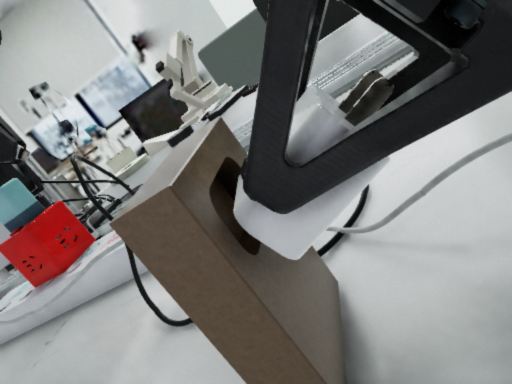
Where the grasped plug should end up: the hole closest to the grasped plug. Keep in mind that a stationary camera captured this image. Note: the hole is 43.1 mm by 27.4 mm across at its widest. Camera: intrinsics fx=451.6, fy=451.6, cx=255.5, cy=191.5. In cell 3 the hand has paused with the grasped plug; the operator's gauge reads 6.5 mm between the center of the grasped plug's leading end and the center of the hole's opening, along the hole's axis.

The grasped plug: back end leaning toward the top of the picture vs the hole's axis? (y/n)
Yes

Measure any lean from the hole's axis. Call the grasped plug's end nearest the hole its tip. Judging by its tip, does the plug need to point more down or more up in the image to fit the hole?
up

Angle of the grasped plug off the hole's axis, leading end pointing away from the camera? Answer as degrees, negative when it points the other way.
4

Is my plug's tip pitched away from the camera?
Yes.

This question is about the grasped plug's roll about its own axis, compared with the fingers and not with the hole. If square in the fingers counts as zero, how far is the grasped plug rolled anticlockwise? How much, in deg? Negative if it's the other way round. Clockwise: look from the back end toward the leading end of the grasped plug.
11

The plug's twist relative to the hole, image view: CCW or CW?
CCW

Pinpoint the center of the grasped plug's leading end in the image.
(267, 213)

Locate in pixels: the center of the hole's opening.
(241, 202)

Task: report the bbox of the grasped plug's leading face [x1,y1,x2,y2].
[233, 175, 300, 260]

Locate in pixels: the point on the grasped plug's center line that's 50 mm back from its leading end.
(365, 97)

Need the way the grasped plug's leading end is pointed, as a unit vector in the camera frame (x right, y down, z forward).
[-0.59, 0.73, 0.35]

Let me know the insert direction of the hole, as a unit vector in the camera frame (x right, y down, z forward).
[-0.82, 0.48, 0.32]

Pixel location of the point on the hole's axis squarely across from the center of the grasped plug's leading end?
(256, 193)

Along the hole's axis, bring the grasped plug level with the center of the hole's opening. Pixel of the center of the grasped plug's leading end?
(252, 222)
